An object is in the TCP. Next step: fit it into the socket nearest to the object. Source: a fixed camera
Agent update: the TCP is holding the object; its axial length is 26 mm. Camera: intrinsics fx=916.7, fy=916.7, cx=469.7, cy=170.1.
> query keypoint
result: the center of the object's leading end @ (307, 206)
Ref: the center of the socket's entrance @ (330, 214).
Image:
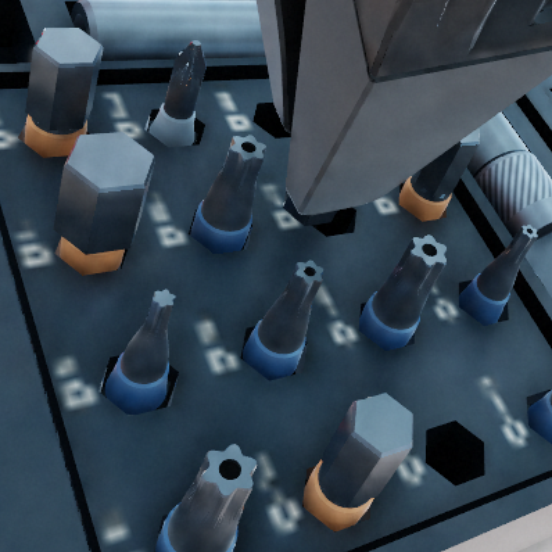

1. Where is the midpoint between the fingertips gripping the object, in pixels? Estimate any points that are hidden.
(311, 150)

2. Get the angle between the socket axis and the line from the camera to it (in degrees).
45°

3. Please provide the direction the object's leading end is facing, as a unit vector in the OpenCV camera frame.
[-0.43, 0.60, 0.67]

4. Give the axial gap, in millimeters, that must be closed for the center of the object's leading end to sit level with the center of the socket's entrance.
2.8 mm

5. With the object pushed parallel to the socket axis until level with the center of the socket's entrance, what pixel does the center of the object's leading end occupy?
(301, 221)

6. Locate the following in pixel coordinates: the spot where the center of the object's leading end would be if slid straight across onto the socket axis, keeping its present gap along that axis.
(336, 200)

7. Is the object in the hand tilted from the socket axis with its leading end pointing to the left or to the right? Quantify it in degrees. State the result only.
left, 3°

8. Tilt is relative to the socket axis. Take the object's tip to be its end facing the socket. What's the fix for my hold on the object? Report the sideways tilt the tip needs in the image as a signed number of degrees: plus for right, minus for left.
3°

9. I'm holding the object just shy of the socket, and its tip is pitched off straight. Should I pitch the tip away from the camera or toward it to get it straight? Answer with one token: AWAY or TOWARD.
TOWARD

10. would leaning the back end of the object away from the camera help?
yes

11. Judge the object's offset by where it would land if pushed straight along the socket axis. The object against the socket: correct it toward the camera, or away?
away

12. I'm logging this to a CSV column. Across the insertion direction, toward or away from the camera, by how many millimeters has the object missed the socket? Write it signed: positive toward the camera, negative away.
3.1

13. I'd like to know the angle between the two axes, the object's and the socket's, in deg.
6°
